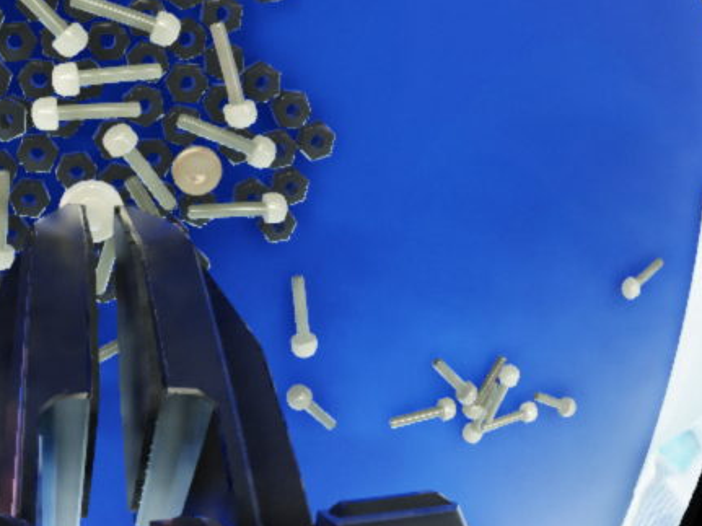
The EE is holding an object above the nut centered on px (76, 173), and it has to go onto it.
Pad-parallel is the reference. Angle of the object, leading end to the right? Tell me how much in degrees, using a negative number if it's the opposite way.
-0.6
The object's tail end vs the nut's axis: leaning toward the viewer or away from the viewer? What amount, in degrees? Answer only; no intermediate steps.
away, 3.2°
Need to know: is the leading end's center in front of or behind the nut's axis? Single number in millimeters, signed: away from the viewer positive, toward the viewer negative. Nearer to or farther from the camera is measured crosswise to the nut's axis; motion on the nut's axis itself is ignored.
+3.2
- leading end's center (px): (91,210)
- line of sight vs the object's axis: 23.4°
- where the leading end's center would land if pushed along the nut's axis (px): (88,188)
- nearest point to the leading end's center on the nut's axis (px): (78,194)
